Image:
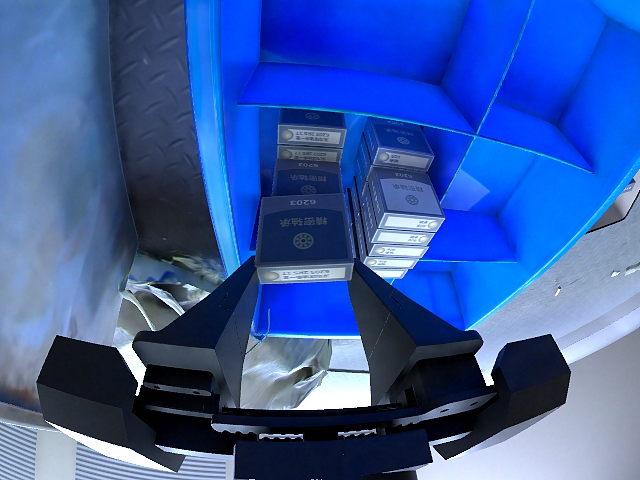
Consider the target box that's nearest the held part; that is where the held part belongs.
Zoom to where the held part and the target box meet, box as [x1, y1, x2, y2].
[210, 50, 450, 290]
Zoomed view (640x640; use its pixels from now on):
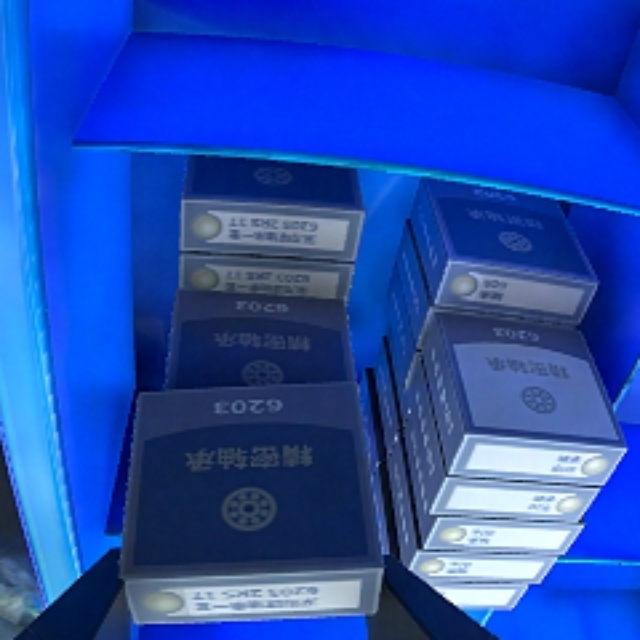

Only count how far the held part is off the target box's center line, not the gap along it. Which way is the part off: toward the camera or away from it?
Toward the camera, 2 mm.

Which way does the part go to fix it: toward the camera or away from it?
Away from the camera, 2 mm.

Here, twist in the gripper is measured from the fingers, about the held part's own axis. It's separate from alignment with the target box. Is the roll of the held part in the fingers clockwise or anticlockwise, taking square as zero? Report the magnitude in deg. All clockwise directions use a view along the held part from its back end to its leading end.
7 degrees anticlockwise

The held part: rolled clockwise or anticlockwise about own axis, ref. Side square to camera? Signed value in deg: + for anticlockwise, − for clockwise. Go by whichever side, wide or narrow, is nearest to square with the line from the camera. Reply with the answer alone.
+3

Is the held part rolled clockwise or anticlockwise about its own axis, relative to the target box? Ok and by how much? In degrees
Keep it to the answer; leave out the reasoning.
8 degrees anticlockwise

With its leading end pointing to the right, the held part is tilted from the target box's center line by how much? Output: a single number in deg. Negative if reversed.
-1
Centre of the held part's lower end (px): [249, 412]
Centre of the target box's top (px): [266, 274]
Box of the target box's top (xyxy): [178, 253, 354, 299]
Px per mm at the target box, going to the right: 3.9
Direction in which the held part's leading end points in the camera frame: [-0.05, -0.79, 0.61]
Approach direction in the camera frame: [-0.04, -0.80, 0.60]
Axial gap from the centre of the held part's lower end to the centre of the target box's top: 52 mm
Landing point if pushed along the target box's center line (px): [249, 268]
